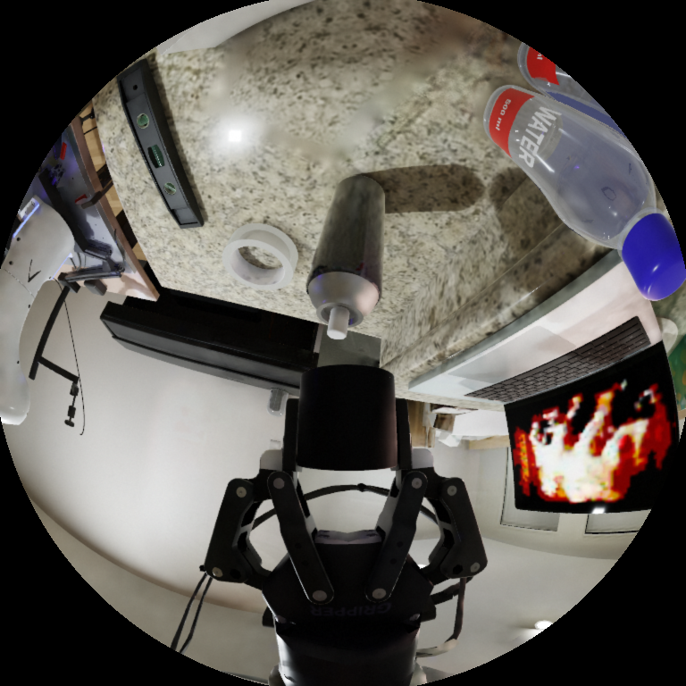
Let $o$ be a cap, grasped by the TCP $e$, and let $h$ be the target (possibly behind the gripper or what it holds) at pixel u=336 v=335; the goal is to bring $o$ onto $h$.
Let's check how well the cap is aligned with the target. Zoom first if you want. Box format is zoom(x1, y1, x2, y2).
zoom(260, 310, 420, 470)
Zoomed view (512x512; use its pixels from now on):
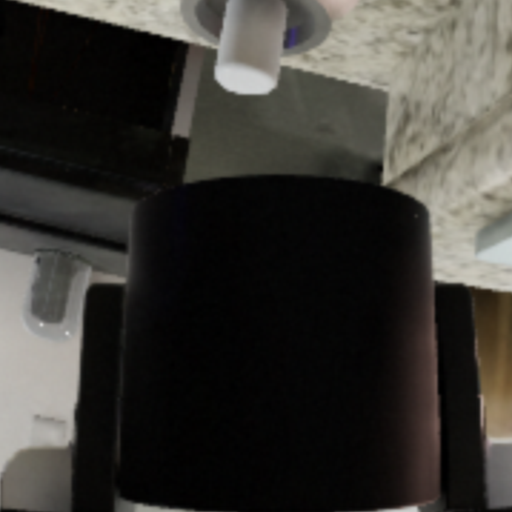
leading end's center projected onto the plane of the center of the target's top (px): (297, 84)
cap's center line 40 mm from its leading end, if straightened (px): (249, 457)

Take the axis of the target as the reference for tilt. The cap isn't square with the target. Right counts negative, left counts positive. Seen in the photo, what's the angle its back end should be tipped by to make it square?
6.5°

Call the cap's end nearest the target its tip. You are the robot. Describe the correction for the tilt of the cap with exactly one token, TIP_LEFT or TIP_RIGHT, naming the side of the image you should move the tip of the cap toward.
TIP_RIGHT
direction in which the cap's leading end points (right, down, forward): [0.02, -0.91, 0.42]
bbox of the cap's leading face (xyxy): [131, 173, 430, 258]

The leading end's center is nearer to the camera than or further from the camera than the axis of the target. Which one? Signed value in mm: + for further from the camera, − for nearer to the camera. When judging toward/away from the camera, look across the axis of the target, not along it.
-2.4

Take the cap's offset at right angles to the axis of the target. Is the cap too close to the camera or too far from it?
Too close
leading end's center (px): (280, 223)

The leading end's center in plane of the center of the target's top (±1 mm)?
no
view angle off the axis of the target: 63.9°
